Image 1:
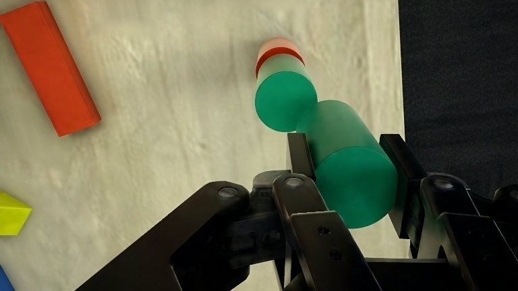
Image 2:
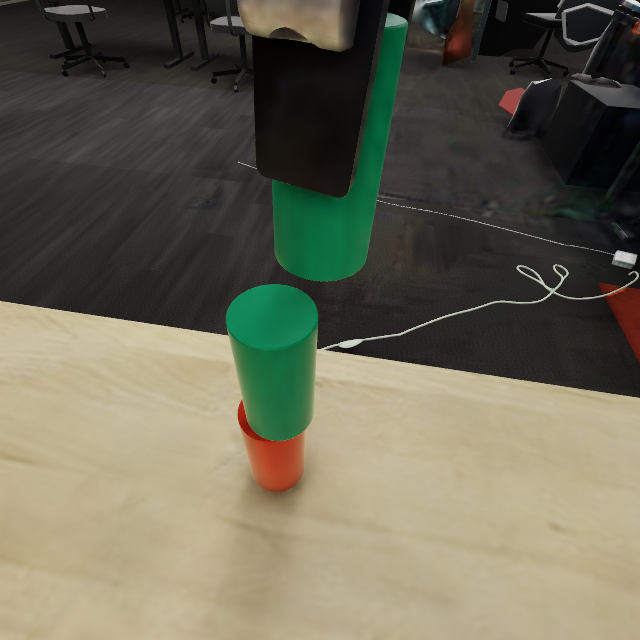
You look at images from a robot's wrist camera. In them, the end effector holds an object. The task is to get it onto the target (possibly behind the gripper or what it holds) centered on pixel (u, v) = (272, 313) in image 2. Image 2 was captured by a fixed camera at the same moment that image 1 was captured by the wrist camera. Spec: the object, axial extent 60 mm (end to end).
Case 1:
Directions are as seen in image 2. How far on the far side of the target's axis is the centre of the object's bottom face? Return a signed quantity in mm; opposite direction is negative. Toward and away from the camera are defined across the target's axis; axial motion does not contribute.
+13.9
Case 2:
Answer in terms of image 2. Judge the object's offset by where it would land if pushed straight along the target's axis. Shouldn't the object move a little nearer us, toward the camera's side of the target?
Yes
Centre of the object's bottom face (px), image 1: (328, 131)
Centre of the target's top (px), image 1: (286, 102)
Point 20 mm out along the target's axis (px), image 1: (287, 113)
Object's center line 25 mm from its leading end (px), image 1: (337, 151)
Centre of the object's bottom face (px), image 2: (320, 252)
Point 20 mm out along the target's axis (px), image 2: (267, 263)
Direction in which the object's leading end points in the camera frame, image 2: [-0.06, 0.69, 0.72]
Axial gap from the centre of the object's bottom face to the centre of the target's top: 13.5 mm
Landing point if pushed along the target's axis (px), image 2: (319, 284)
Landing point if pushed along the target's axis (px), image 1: (325, 123)
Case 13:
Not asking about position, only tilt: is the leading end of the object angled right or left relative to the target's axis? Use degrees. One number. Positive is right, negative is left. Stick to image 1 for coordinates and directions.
-1
